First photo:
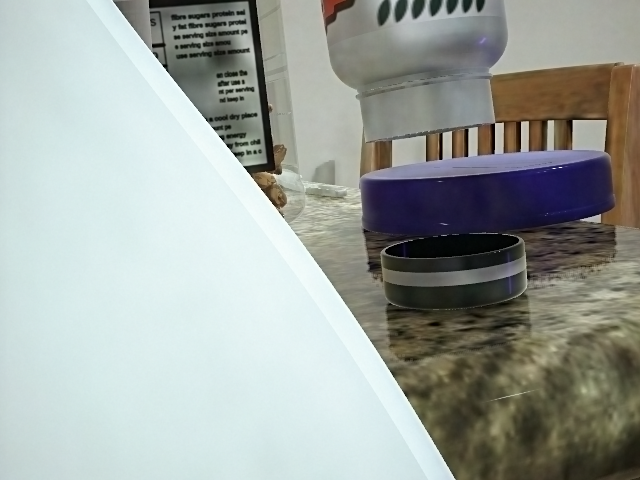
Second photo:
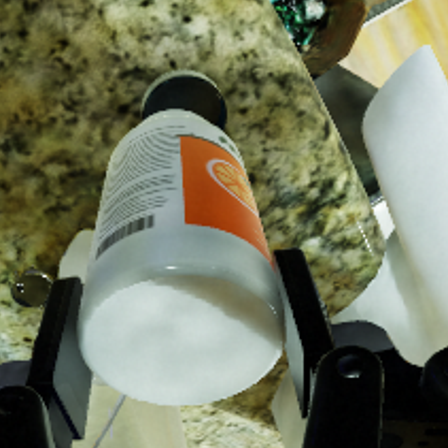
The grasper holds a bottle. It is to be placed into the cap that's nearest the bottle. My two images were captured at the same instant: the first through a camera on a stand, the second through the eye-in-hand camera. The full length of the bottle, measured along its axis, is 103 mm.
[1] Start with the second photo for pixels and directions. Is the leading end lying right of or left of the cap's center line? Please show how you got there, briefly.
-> Leading end at (174, 152), cap at (185, 117)
Gap along the axis ≈ 31.3 mm
Pushed straight in, it lands at (169, 126)
Its miss has a component of 17.6 px left
Scale that way ≈ 2.16 px/mm
Offset = 17.6 / 2.16 = 8.1 mm
So: left

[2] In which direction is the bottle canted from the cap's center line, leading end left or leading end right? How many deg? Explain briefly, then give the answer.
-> Leading end at (174, 152)
50 mm back along its center line: (177, 221)
If it were straight, that would be at (187, 213)
The difference has a component of 11.9 px left
At about 3.16 px/mm, that's 11.9 / 3.16 = 3.8 mm
Its tail end leans asin(3.8 / 50) = 4° that way, so its leading end points right
So: right, 4°

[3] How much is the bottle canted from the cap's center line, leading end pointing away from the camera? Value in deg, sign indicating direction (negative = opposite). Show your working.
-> If it were straight, the bottle would be seen about 23° from end-on
It's seen about 26° from end-on
Its tail end leans 26 - 23 = 3° farther from the camera, so its leading end points closer to the camera
So: -3

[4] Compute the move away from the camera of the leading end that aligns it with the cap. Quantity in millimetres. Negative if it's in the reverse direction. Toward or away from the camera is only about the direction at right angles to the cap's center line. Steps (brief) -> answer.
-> The second photo: leading end at (174, 152), cap at (185, 117)
The first photo: leading end at (429, 133), cap at (451, 245)
Let g be the gap along the axis, d the offset away from the second photo's camera, and s the offset to the right in the second photo
s ≈ -8.1 mm
In the second photo it looks 12.1 mm out along the axis: 0.33 g + 0.94 d + 0.05 s = 12.1
In the first photo it looks 32.2 mm out along the axis: 0.99 g - 0.02 d - 0.16 s = 32.2
Solving: g = 31.3 mm, d = 2.3 mm
So: -2.3

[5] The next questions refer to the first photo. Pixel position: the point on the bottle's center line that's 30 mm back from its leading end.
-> (415, 26)

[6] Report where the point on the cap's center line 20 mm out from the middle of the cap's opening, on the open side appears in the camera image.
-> (445, 174)

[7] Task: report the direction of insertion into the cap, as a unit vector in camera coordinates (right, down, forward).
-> [0.11, 0.98, 0.14]

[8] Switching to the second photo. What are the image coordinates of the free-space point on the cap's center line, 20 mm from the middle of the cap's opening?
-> (189, 132)

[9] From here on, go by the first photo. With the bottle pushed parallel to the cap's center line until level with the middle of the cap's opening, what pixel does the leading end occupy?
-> (439, 241)

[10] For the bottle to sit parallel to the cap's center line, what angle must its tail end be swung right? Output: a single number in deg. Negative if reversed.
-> 3

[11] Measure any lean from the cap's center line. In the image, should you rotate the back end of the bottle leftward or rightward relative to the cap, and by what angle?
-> Rightward, 3°
